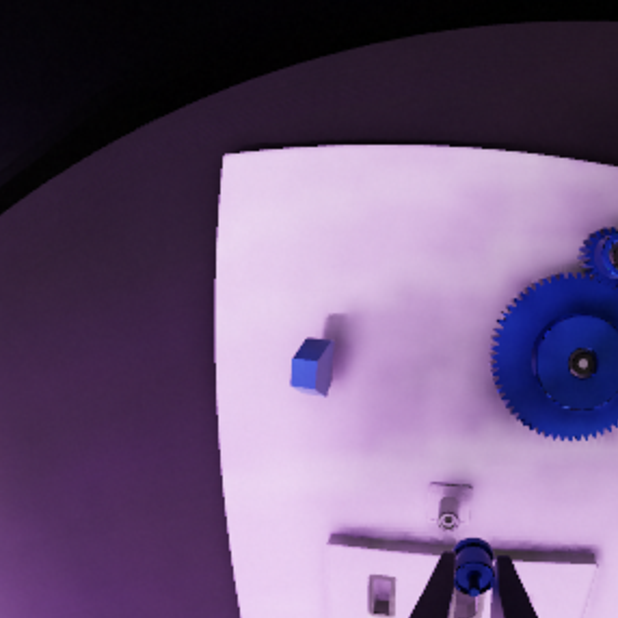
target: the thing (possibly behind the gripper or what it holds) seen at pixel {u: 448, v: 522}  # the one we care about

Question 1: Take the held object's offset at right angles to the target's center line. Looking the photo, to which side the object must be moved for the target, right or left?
Left

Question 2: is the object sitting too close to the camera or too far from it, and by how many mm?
too far from the camera, 2 mm
